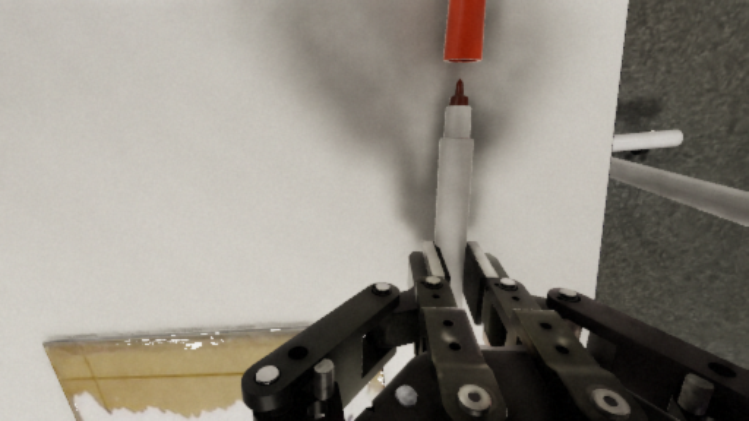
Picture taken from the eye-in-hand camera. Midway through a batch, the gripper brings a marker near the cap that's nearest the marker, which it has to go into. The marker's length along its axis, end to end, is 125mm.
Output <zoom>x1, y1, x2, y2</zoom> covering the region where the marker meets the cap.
<zoom>400, 20, 550, 170</zoom>
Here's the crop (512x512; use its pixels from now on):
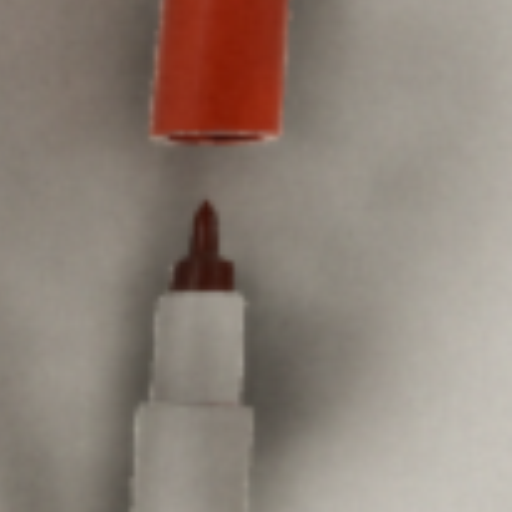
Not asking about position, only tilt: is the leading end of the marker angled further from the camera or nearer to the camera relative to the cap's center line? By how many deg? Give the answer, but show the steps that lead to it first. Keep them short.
If it were straight, the marker would be seen about 87° from end-on
It's seen about 79° from end-on
Its back end leans 87 - 79 = 8° nearer to the camera, so its leading end points further from the camera
=> 8 deg further
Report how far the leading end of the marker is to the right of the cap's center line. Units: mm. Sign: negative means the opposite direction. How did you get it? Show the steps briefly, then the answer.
Leading end at [206, 198], cap at [213, 139]
Gap along the axis ≈ 7.0 mm
Pushed straight in, it lands at [211, 139]
Its miss has a component of 2.3 px to the left
Scale that way ≈ 8.08 px/mm
Offset = 2.3 / 8.08 = 0.3 mm
=> -0.3
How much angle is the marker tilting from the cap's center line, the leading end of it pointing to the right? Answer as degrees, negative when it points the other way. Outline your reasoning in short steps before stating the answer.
Leading end at [206, 198]
30 mm back along its center line: [192, 437]
If it were straight, that would be at [187, 435]
The difference has a component of 5.3 px to the right
At about 7.57 px/mm, that's 5.3 / 7.57 = 0.7 mm
Its back end leans asin(0.7 / 30) = 1° that way, so its leading end points to the left
=> -1
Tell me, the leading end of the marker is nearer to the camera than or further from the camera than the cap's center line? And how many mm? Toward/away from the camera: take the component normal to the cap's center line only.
Can't tell exactly from this view: probably between 5.0 mm nearer and 20.0 mm further. A closer look or another angle would help.
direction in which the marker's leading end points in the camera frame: [0.02, -0.99, -0.17]
